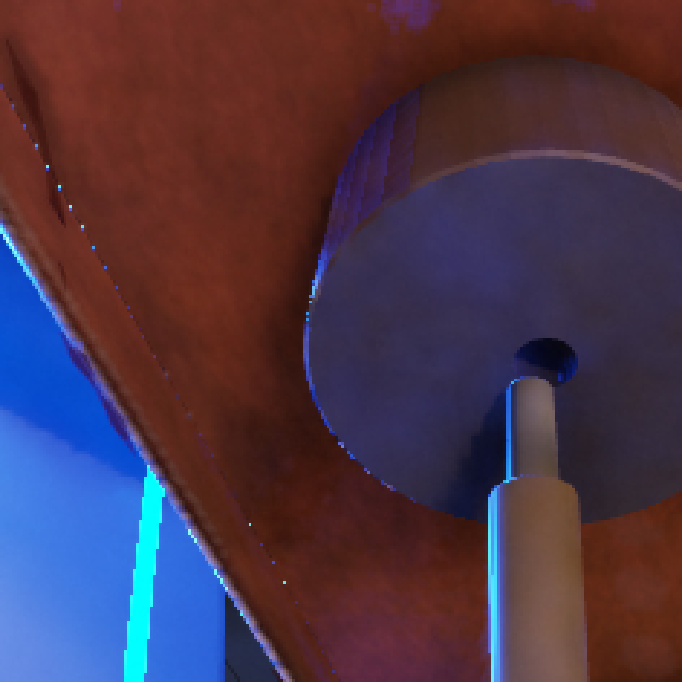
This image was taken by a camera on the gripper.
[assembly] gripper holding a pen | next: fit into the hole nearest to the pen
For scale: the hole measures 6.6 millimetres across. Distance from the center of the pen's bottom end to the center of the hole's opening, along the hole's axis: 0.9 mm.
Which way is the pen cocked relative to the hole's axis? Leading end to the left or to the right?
Right
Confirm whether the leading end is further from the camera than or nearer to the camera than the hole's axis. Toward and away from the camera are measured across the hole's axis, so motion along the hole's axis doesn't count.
Further
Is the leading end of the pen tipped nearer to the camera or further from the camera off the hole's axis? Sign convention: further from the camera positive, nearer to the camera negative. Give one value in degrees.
-15
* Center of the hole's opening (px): (545, 363)
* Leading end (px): (529, 388)
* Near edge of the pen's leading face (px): (528, 374)
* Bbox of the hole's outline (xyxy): [513, 337, 578, 388]
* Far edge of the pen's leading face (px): (531, 402)
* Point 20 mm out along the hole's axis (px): (556, 483)
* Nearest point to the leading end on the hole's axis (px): (546, 368)
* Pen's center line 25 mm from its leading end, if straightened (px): (540, 548)
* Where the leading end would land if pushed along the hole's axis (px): (529, 383)
